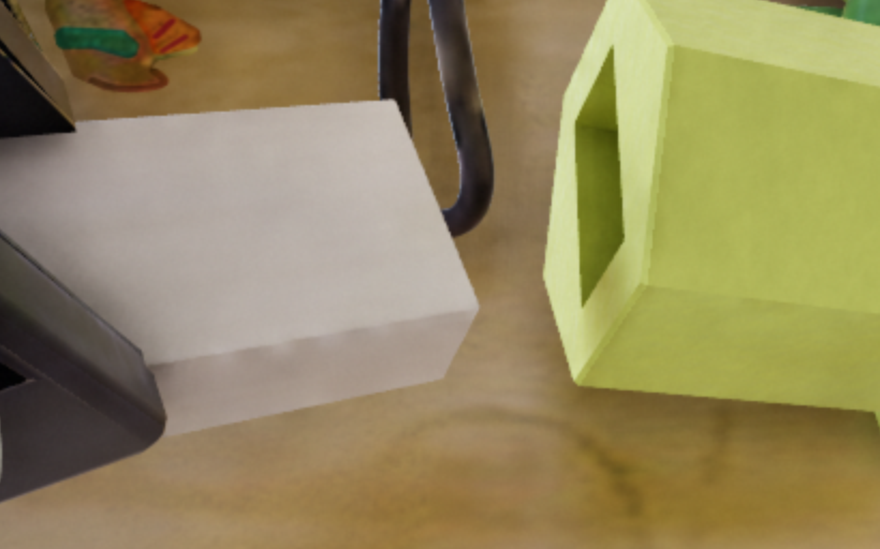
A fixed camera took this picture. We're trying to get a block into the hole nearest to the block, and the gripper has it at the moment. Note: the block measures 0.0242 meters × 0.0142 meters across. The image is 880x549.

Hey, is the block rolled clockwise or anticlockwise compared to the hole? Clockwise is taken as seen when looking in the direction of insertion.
Anticlockwise

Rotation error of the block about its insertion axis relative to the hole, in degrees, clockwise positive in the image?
-3

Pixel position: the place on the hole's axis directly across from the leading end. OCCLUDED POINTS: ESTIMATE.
(422,149)

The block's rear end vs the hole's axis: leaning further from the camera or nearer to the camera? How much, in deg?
Nearer, 14 degrees

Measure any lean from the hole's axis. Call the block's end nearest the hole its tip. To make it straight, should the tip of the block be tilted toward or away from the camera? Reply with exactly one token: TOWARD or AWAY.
TOWARD

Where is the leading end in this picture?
(419,240)

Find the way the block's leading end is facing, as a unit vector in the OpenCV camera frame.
[0.80, -0.17, 0.58]

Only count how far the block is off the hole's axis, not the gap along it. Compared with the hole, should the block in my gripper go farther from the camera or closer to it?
It should go farther from the camera.

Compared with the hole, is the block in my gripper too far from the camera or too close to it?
It's too close to the camera.

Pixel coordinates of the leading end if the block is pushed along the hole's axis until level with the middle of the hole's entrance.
(601,263)

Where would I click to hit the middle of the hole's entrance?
(597,176)

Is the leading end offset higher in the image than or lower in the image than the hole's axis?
Lower

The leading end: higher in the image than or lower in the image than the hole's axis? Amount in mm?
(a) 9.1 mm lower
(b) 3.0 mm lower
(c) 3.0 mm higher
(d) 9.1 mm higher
a

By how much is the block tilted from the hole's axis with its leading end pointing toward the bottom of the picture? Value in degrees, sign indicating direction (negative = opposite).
-14

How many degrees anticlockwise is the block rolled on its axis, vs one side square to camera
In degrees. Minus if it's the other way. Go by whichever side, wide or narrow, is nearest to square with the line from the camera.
31

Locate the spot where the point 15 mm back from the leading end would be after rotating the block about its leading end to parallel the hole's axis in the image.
(256,219)

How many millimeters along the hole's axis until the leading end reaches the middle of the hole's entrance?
18.6 mm
